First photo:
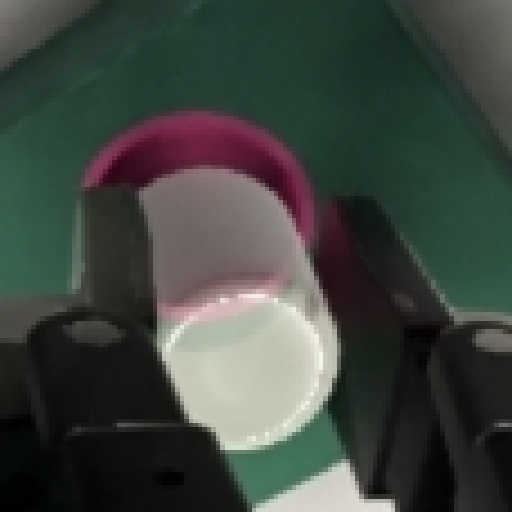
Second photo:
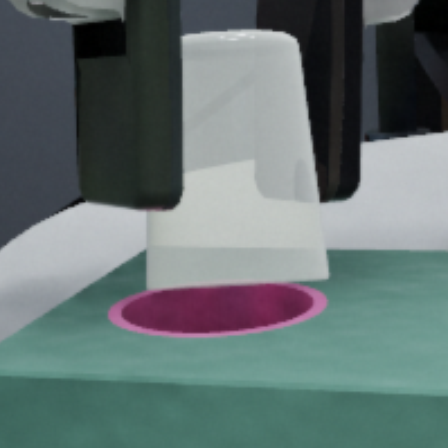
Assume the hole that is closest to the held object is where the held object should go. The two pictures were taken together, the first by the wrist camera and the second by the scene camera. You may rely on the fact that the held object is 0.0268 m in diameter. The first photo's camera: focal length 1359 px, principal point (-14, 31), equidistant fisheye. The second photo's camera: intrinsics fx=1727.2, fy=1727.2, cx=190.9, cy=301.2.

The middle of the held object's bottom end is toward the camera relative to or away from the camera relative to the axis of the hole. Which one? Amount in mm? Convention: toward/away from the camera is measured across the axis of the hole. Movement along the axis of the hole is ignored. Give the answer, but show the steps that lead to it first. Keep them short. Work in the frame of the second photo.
The second photo: leading end at (237, 284), hole at (217, 306)
The first photo: leading end at (202, 261), hole at (195, 220)
Let g be the gap along the axis, d the offset away from the second photo's camera, and s the offset to the right in the second photo
s ≈ 3.2 mm
In the second photo it looks 3.0 mm out along the axis: 0.97 g + 0.26 d = 3.0
In the first photo it looks 5.5 mm out along the axis: 0.49 g - 0.72 d + 0.5 s = 5.5
Solving: g = 3.8 mm, d = -2.8 mm
So: toward, 2.8 mm

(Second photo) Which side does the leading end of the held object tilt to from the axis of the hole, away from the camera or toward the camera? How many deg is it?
toward, 13 degrees
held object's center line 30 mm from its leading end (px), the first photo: (237, 348)
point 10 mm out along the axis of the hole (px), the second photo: (213, 240)
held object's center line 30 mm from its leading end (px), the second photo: (225, 79)
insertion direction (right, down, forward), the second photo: [0.06, 0.97, 0.25]
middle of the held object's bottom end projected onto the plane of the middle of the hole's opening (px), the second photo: (239, 310)
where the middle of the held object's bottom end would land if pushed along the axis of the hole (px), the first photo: (202, 246)

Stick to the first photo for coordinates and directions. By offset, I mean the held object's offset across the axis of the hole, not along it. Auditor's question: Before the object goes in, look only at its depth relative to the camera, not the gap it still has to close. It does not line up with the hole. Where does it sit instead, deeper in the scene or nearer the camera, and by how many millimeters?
Deeper in the scene, 4.2 mm

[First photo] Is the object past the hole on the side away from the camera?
Yes

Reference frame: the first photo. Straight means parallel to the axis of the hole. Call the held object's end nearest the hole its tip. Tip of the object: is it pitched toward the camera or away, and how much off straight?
Away, 11°
